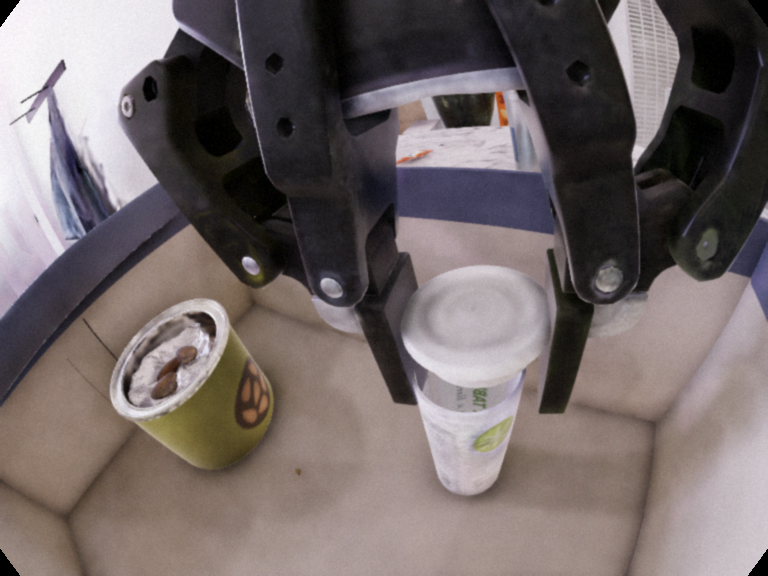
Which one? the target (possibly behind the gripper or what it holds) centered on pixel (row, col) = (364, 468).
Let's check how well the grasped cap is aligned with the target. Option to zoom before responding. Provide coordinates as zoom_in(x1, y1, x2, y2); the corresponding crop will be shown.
zoom_in(370, 270, 570, 470)
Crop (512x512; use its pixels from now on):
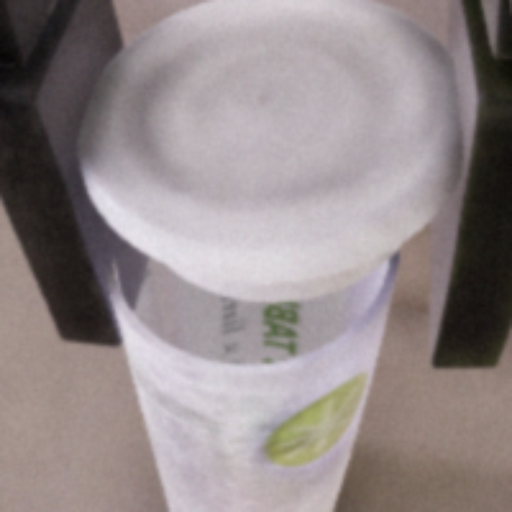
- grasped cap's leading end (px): (279, 183)
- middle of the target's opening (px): (251, 241)
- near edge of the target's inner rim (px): (249, 366)
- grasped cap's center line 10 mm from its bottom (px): (272, 105)
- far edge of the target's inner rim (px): (251, 139)
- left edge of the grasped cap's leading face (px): (139, 193)
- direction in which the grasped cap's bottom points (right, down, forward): [0.26, 0.79, 0.56]
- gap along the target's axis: 6 mm
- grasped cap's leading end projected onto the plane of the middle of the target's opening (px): (279, 224)
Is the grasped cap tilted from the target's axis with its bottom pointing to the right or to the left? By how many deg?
3° right
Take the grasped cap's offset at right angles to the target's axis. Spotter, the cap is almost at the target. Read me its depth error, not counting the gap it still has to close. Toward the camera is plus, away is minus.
-2 mm
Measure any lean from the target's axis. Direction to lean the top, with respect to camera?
Toward the camera.
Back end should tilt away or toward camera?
toward
